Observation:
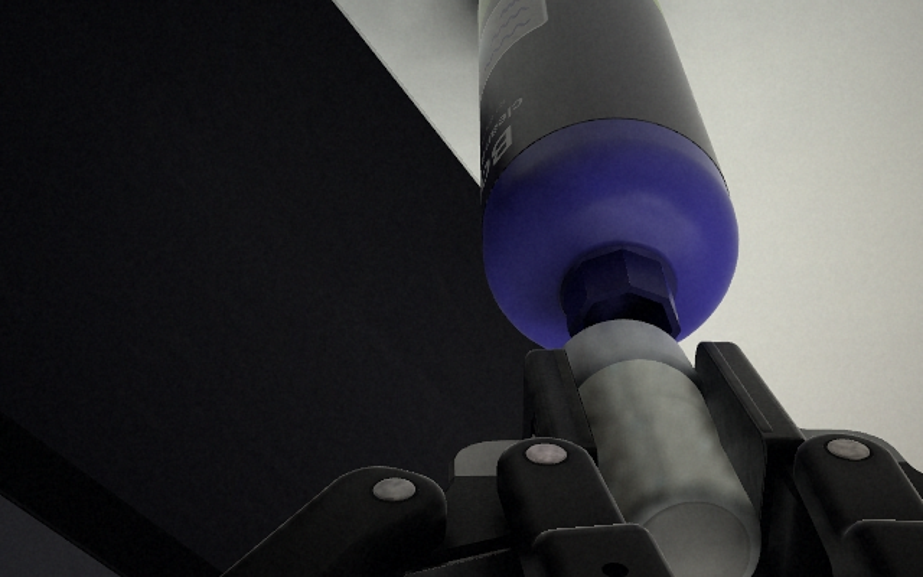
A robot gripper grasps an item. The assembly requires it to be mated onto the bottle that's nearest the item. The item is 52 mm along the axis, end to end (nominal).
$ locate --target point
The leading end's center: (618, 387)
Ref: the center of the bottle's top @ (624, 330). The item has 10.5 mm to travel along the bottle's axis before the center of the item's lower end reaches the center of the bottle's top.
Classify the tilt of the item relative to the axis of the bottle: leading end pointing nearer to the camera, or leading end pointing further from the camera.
Further
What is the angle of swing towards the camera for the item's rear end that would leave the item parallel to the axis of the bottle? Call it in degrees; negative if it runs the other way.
-18
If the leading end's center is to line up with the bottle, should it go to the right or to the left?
Right
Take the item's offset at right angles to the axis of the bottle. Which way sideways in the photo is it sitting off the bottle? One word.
left
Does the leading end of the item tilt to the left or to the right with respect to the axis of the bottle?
Left
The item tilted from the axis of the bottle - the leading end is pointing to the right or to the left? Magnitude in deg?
Left, 6°
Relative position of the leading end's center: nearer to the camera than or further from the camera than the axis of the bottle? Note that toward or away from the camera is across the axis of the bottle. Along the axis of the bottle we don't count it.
Further
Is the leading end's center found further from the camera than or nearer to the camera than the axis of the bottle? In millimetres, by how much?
Further, 3 mm
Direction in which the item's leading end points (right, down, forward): [-0.03, -0.32, 0.95]
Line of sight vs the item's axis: 26°
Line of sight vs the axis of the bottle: 40°
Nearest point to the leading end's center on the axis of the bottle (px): (631, 369)
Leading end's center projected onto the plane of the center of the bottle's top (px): (611, 347)
